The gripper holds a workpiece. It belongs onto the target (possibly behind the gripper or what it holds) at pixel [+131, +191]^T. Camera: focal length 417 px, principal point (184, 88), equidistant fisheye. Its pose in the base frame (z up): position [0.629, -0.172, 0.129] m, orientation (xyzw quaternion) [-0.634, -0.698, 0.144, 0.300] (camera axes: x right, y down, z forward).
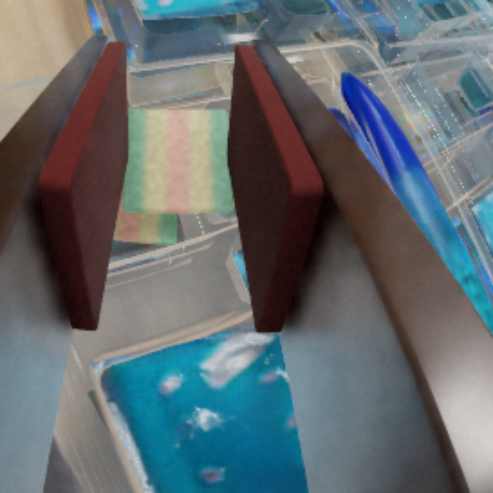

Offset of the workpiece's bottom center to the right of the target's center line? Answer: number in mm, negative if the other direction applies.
6.3

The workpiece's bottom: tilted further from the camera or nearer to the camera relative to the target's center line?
further

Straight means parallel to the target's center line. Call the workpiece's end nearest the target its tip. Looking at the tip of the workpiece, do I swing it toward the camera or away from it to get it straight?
Toward

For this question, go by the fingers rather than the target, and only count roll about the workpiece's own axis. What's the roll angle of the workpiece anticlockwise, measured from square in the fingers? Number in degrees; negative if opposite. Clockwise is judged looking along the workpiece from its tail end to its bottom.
1

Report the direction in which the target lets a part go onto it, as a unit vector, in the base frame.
[0.00, 0.00, -1.00]

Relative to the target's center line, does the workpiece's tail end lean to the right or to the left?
left

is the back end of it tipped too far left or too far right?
left

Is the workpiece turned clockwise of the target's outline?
No.

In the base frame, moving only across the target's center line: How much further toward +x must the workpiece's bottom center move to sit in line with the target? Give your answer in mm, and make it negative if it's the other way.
2.9

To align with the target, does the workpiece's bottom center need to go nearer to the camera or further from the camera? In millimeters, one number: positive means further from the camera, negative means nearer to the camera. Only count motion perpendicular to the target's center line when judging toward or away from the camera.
-5.2

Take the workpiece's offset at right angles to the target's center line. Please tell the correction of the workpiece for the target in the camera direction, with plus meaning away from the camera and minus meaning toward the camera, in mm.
-5.2 mm

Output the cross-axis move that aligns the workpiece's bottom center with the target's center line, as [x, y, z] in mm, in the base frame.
[2.9, -7.6, 0.0]

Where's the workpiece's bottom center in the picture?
(177, 162)

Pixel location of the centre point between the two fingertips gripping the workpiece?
(179, 102)

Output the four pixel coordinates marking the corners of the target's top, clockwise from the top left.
(89, 140), (180, 153), (178, 244), (76, 232)

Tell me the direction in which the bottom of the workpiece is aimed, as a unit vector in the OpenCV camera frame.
[-0.04, 0.54, 0.84]

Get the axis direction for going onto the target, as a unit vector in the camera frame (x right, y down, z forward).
[-0.24, 0.58, 0.78]

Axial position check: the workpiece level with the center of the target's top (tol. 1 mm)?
no

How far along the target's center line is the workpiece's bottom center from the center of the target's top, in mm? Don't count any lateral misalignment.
10.6 mm

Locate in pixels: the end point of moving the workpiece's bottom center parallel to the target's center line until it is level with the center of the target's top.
(166, 183)

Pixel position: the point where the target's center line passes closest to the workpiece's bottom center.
(138, 170)
